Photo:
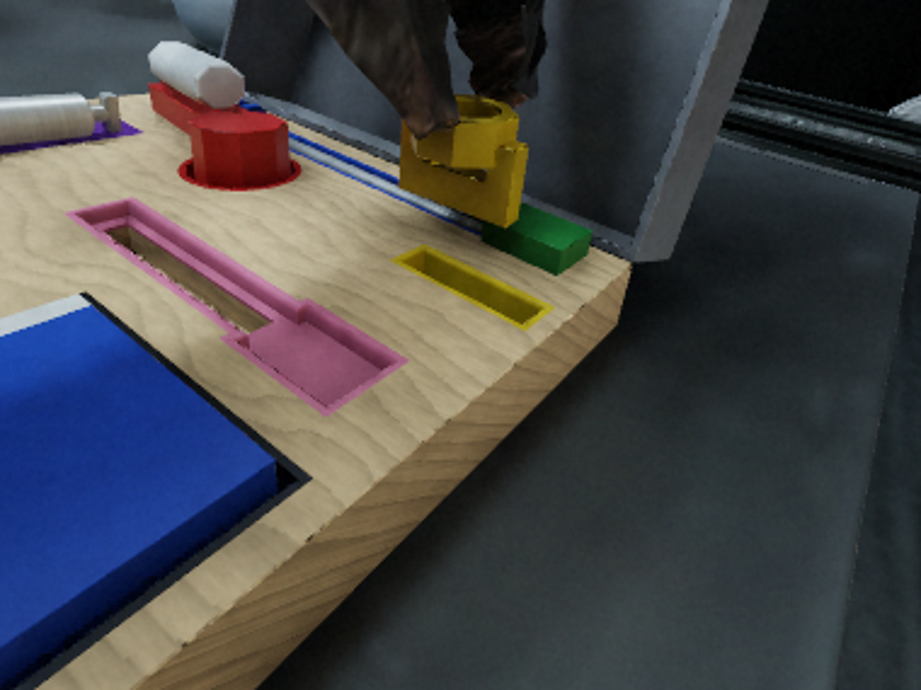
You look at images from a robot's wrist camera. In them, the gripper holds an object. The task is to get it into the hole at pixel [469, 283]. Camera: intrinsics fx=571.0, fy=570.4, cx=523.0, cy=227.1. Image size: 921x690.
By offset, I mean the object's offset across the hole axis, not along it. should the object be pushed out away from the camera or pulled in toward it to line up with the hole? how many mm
pulled in toward the camera, 25.4 mm
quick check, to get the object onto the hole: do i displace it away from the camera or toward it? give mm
toward the camera, 25.4 mm
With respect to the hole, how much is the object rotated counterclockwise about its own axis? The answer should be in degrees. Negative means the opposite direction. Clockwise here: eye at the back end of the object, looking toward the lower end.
+6
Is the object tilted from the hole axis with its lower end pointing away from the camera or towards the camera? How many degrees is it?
1° away
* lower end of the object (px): (456, 204)
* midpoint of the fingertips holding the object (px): (470, 126)
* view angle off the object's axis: 65°
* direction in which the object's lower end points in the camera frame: [-0.14, 0.88, 0.44]
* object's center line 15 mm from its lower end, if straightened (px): (462, 153)
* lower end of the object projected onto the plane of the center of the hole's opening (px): (453, 234)
